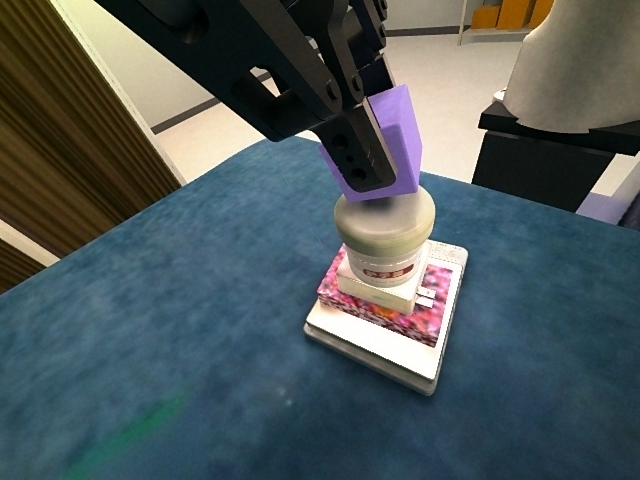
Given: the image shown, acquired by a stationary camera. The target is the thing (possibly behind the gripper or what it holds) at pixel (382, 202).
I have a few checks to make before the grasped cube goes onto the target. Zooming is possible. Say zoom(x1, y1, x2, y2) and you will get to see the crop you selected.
zoom(270, 70, 460, 260)
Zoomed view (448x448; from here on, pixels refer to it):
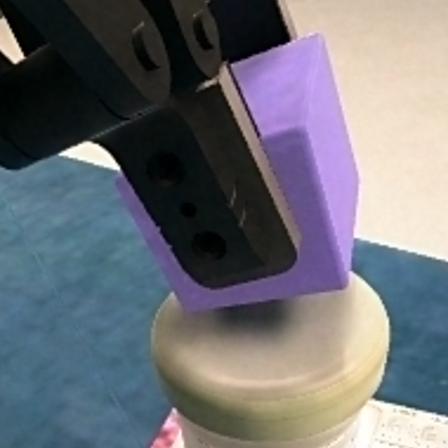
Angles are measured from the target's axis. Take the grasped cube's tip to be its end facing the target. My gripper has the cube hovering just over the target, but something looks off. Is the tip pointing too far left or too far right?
Too far right.
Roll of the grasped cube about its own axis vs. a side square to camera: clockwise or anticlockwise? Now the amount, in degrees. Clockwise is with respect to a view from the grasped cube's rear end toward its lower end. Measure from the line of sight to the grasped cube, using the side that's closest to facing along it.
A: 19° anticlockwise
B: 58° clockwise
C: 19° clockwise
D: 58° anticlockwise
C
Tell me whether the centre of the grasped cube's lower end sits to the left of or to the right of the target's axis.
Right
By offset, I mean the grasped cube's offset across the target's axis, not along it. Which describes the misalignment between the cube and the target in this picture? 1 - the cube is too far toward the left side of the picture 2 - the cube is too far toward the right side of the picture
2
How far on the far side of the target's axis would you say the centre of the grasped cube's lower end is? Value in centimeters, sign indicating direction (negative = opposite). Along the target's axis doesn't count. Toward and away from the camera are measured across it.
0.98
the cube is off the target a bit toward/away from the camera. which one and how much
away, 9.8 mm
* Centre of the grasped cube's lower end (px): [272, 247]
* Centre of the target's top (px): [264, 311]
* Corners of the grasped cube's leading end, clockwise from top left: [216, 215], [361, 180], [349, 290], [183, 316]
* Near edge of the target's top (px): [265, 388]
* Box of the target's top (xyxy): [160, 249, 377, 387]
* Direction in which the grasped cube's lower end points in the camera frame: [0.45, 0.63, 0.64]
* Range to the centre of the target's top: 14.7 cm
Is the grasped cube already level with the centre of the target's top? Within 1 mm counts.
No
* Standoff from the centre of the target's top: 1.05 cm
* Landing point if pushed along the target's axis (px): [273, 284]
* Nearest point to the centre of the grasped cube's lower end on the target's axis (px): [263, 274]
